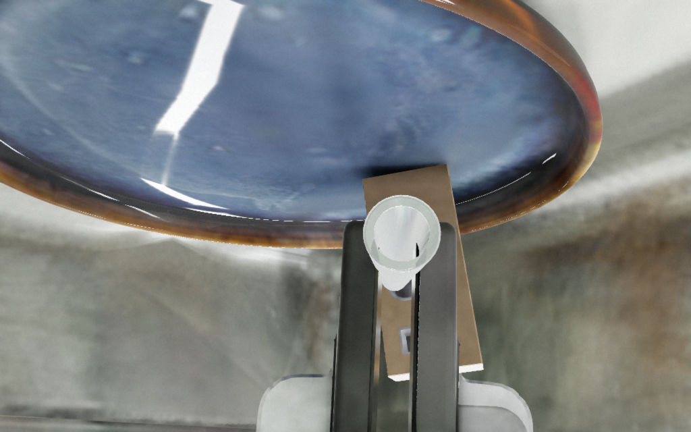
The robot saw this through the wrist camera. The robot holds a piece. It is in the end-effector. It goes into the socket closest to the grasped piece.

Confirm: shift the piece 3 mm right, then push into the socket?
No. Swing the piece's rear end 8 degrees left and 11 degrees up in the image, pivoting on its leading end. Then make that move, and push it straight in.
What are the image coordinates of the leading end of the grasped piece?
[394, 277]
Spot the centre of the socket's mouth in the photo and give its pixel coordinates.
[405, 282]
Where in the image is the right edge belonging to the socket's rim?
[420, 281]
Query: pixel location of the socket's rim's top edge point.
[404, 267]
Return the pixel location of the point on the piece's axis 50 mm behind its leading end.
[395, 271]
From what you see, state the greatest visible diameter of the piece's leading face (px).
27 px
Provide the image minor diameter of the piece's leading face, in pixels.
27 px
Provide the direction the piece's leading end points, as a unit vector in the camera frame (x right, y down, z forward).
[0.07, 0.12, 0.99]
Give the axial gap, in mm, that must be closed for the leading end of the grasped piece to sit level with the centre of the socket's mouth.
Can't tell exactly when looking along the axis: probably 4 to 31 mm. A look from the side would help.
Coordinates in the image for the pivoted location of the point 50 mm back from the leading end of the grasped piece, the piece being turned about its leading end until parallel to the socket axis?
[371, 239]
